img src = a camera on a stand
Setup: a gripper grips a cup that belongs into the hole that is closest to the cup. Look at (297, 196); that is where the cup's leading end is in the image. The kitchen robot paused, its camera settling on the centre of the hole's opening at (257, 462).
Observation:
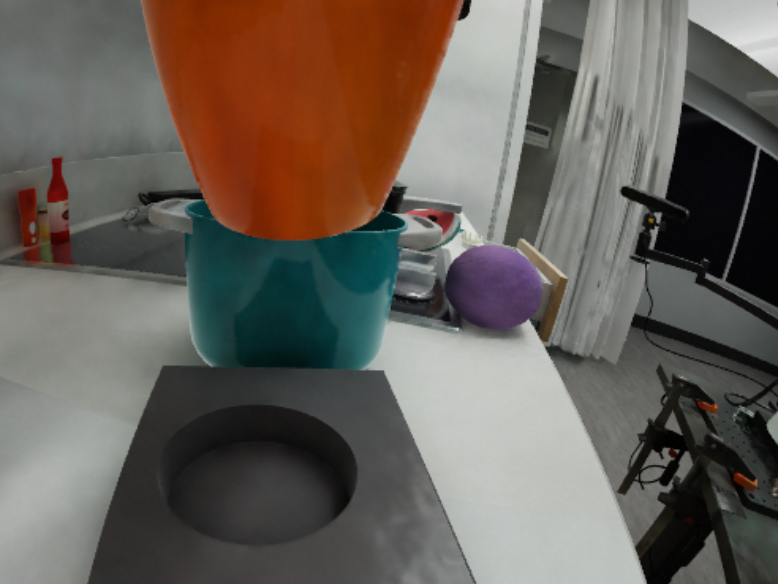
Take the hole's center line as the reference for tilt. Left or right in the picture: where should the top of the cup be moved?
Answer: Right

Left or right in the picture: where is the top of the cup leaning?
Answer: Left

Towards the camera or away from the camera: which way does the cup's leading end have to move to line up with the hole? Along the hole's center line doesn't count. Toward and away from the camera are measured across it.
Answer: Towards

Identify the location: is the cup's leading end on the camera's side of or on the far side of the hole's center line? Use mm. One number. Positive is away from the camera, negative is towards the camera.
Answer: 33.3

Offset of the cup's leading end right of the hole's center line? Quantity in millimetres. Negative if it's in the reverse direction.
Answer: 8.3

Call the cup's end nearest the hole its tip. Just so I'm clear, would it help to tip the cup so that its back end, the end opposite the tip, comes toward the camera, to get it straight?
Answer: No

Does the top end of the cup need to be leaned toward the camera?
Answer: No
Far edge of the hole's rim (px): (259, 404)
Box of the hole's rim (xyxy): [157, 404, 357, 545]
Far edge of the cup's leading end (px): (295, 164)
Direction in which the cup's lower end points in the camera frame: [-0.09, 0.62, 0.78]
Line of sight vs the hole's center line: 47°
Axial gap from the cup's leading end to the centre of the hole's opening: 71.6 mm
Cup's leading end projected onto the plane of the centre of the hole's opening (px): (282, 400)
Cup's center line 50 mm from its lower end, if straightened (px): (318, 34)
